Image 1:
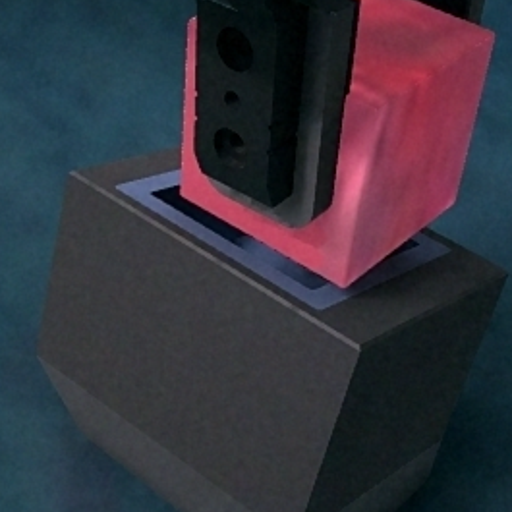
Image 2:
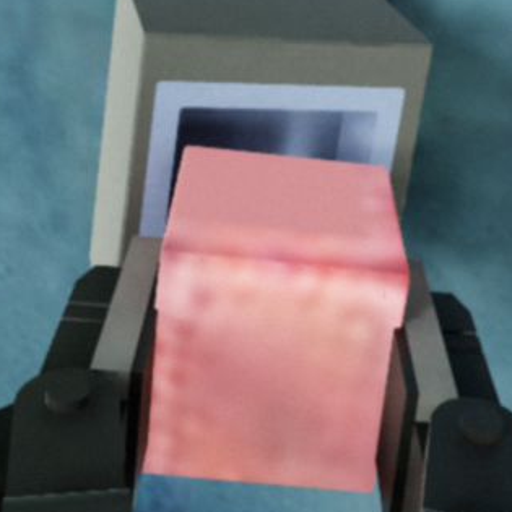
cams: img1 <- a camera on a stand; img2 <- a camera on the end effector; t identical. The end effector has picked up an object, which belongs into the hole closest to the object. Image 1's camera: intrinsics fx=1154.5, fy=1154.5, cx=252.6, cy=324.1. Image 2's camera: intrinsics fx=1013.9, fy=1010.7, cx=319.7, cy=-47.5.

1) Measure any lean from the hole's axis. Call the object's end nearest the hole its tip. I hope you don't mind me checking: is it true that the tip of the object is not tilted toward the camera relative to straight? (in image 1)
Yes
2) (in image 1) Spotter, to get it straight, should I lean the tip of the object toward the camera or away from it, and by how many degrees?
Toward the camera, 13°
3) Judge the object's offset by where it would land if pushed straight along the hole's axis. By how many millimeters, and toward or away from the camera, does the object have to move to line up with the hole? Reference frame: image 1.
2 mm away from the camera.
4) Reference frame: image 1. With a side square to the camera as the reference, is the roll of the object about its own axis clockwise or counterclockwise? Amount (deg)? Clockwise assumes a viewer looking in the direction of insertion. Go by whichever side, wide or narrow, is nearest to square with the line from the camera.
Clockwise, 32 degrees
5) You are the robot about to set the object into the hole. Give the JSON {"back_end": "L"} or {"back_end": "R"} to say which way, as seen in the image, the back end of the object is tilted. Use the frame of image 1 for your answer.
{"back_end": "L"}
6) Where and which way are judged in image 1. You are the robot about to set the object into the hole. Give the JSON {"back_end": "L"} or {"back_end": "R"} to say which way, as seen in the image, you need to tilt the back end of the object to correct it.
{"back_end": "R"}
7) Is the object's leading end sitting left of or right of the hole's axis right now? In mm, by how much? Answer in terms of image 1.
Right, 4 mm
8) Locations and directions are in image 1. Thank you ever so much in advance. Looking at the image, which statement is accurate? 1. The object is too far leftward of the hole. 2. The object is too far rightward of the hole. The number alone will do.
2
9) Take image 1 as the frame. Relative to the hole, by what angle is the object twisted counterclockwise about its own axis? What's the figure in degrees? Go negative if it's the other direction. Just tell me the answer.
+1
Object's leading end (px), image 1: [319, 199]
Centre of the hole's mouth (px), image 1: [287, 219]
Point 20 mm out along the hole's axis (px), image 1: [317, 118]
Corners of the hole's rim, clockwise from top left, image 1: [148, 192], [268, 160], [421, 244], [312, 290]
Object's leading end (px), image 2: [274, 249]
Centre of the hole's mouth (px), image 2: [267, 206]
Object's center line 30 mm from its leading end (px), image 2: [271, 359]
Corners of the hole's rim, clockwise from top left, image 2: [180, 107], [378, 111], [346, 295], [155, 302]
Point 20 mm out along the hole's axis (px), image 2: [296, 269]
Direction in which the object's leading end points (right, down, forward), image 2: [-0.03, -0.25, 0.97]
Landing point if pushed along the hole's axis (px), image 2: [265, 231]
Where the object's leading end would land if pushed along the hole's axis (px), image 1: [309, 230]
